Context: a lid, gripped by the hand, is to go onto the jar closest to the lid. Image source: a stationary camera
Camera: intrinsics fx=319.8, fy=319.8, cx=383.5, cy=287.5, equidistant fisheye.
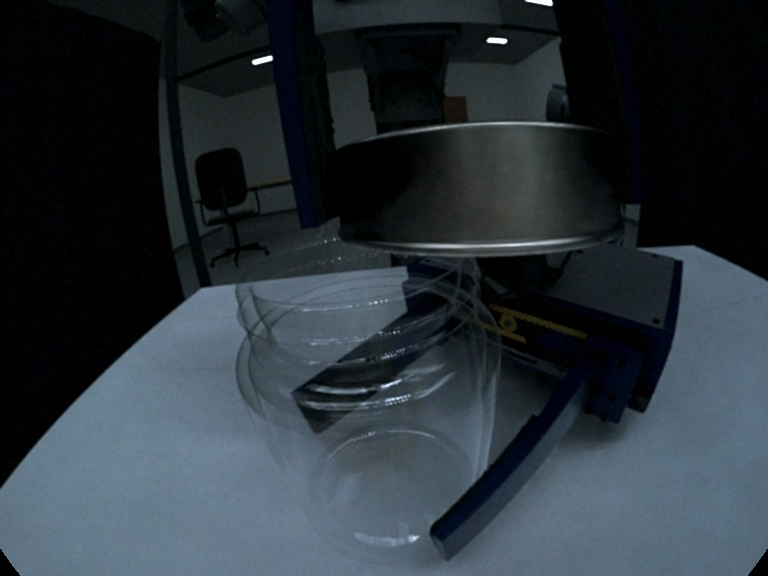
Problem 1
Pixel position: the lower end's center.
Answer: (480, 218)

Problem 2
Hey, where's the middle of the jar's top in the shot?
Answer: (353, 255)

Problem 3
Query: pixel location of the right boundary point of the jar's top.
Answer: (474, 247)

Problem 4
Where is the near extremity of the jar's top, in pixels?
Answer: (321, 308)

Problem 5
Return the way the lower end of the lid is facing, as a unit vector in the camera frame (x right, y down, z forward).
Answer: [0.12, 0.93, 0.35]

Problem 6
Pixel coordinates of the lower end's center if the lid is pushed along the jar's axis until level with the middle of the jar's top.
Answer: (481, 241)

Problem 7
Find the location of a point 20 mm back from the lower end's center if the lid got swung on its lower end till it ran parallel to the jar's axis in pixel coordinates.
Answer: (476, 141)

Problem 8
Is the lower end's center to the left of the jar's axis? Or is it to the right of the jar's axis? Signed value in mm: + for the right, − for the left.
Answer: +33.4

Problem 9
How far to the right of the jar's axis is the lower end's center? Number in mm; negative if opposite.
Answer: +33.4

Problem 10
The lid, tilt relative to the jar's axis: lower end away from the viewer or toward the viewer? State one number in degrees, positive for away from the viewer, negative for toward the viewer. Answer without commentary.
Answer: -1

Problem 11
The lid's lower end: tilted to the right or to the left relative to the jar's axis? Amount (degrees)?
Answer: Right, 1°

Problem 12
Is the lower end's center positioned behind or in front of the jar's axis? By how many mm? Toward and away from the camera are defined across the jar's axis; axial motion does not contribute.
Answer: Behind, 5.6 mm

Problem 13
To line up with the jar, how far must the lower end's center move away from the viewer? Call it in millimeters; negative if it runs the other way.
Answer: -5.6
